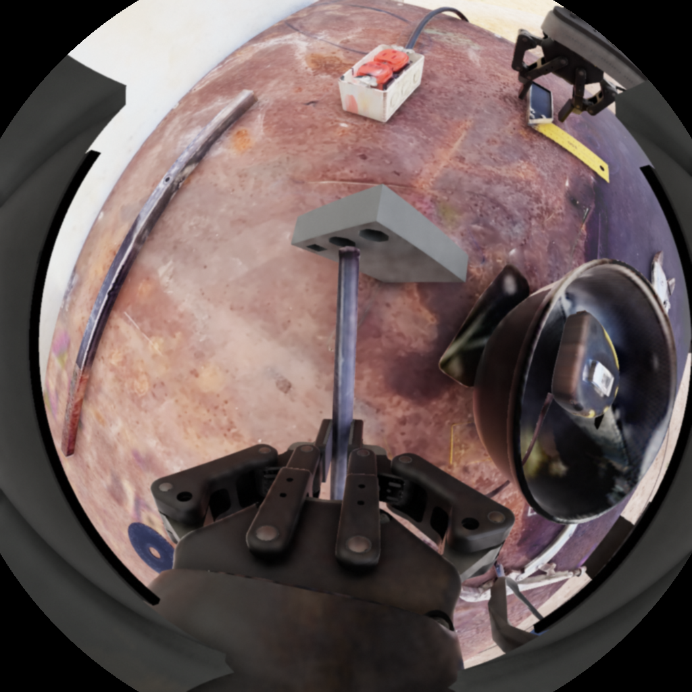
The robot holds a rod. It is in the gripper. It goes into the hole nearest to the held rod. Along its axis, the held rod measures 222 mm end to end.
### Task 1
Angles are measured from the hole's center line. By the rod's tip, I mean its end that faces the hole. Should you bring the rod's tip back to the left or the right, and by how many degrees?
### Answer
The right, 8°
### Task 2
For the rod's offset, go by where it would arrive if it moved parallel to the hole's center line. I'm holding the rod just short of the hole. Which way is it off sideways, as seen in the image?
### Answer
Right.
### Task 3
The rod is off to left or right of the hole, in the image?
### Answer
Right
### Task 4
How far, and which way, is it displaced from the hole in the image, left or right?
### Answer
5 mm right
